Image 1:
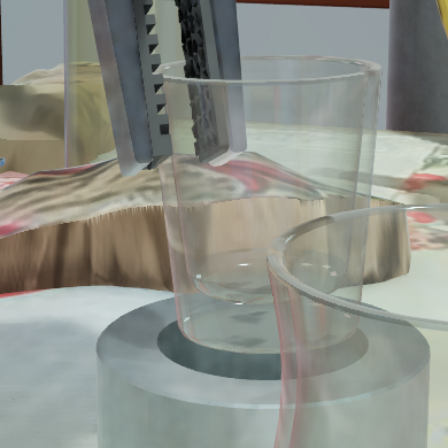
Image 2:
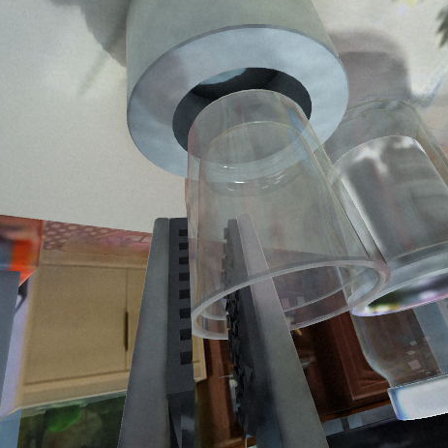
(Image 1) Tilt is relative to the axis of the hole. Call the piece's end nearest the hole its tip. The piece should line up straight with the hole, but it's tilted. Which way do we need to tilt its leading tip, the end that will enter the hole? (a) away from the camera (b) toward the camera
a
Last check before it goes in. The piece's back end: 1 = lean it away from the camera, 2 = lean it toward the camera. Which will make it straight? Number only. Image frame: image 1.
2
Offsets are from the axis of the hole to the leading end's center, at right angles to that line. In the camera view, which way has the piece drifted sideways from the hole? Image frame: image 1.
To the right
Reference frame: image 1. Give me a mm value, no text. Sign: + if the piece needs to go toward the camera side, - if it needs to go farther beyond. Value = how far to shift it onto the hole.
-1.4
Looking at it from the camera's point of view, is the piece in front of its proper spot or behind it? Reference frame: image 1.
front
